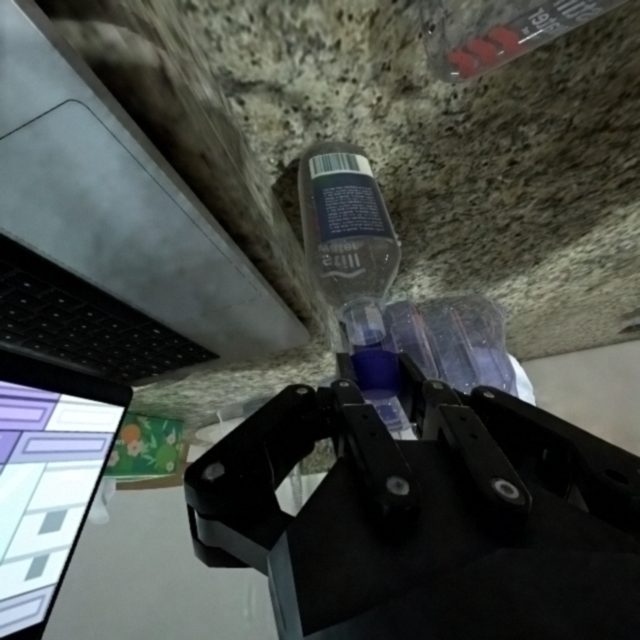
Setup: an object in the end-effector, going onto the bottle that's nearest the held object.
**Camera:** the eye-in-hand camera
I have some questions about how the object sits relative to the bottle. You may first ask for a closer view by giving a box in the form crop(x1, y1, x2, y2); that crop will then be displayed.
crop(330, 280, 450, 400)
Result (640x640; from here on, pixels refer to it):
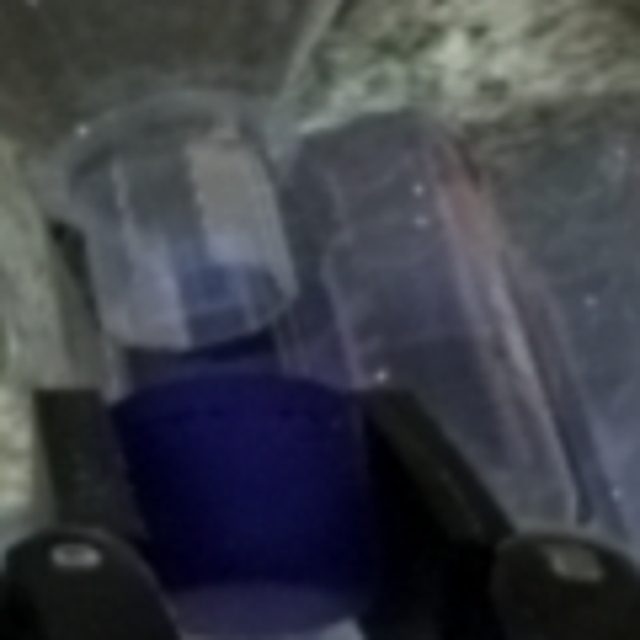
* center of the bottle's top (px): x=198, y=306
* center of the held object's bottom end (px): x=224, y=426
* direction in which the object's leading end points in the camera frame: [0.00, -0.86, 0.50]
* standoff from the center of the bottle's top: 17 mm
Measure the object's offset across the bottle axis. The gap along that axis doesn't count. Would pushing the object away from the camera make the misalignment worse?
No
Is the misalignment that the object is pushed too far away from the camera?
No
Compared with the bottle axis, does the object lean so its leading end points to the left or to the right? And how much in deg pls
6.4 degrees right
